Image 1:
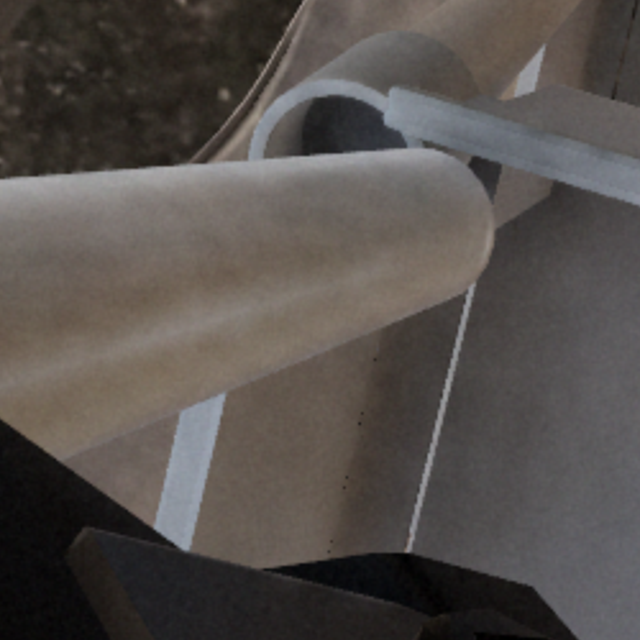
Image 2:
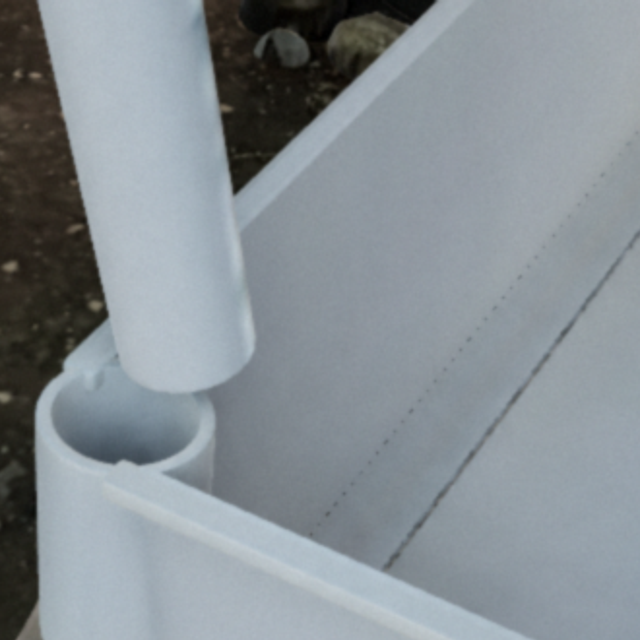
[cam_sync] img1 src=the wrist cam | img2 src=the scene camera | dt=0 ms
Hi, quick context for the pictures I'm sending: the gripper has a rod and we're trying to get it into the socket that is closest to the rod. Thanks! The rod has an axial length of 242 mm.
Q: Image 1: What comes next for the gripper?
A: Tilt the rod's tail end 3° right and 11° down in the image, pivoting on its leading end. Move the rod 8.8 mm left and 3.7 mm up in the image. Then guide it straight in.
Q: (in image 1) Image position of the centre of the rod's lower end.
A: (421, 225)
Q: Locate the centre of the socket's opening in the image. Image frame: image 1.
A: (337, 173)
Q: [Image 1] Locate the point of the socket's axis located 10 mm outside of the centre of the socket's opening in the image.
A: (311, 197)
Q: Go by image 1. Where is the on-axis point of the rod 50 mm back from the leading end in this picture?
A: (245, 267)
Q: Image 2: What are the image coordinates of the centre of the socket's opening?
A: (126, 414)
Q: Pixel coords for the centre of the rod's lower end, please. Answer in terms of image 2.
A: (187, 349)
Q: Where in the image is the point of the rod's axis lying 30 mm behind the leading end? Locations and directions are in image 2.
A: (138, 91)
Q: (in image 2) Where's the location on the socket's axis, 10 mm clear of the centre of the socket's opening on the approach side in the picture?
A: (128, 336)
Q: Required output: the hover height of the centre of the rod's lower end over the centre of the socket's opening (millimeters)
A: 2.8 mm
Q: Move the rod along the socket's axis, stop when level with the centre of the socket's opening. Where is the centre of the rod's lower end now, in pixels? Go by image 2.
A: (186, 370)
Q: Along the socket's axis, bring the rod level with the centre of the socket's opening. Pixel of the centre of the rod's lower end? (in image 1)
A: (427, 217)
